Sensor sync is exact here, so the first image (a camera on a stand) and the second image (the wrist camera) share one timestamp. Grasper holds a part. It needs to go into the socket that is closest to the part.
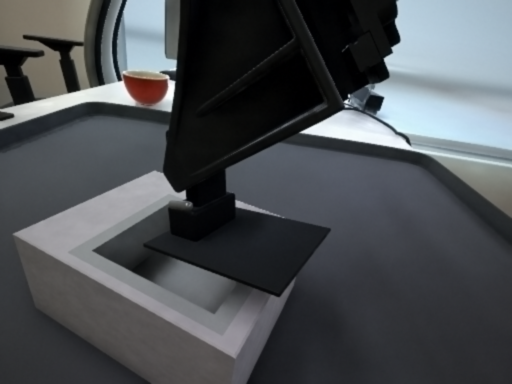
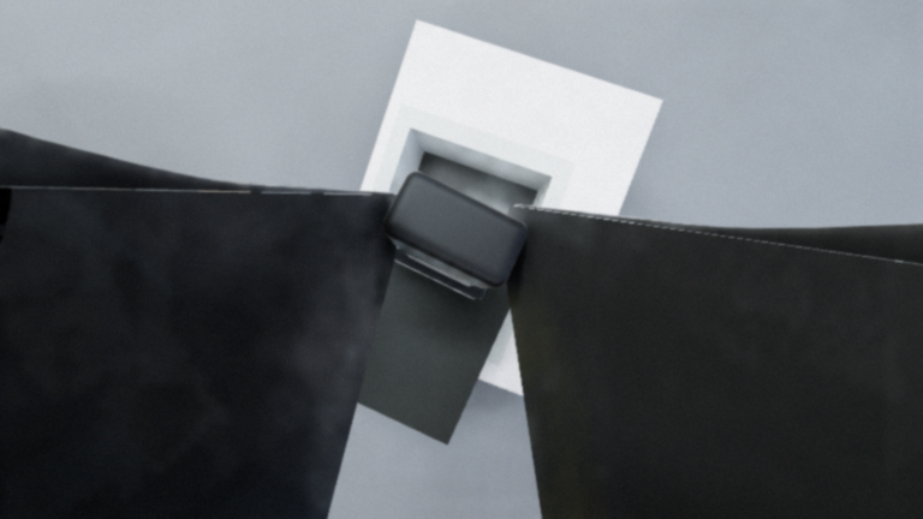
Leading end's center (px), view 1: (241, 238)
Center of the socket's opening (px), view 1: (188, 244)
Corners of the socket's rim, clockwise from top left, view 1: (91, 250), (172, 201), (269, 239), (214, 314)
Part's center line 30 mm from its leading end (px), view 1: (240, 180)
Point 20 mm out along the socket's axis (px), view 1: (189, 214)
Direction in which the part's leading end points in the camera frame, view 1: [0.00, 0.95, 0.32]
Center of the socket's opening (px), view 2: (450, 235)
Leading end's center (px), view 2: (416, 314)
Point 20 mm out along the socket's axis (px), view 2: (445, 234)
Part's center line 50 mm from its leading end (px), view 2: (402, 332)
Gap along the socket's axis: 18.3 mm
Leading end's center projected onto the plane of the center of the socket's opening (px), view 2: (425, 305)
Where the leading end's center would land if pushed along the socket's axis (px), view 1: (237, 266)
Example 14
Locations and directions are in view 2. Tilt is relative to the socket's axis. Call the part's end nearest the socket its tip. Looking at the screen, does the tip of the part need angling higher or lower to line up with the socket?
Higher
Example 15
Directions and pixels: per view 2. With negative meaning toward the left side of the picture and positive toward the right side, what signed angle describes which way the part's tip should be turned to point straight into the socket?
+9°
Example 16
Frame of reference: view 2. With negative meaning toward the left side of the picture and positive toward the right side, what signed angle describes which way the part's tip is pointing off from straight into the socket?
-9°
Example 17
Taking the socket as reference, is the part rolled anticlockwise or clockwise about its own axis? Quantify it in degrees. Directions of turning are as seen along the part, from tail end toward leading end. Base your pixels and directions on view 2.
Clockwise, 6°
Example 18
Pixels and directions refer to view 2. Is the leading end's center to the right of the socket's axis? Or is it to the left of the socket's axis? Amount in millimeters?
Left, 10.7 mm
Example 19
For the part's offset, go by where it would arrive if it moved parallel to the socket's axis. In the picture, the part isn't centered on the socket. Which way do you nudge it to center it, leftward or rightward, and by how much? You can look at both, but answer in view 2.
Rightward, 10.7 mm
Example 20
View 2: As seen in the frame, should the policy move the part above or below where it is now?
Above
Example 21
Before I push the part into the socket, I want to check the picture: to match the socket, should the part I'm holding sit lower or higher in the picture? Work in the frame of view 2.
higher
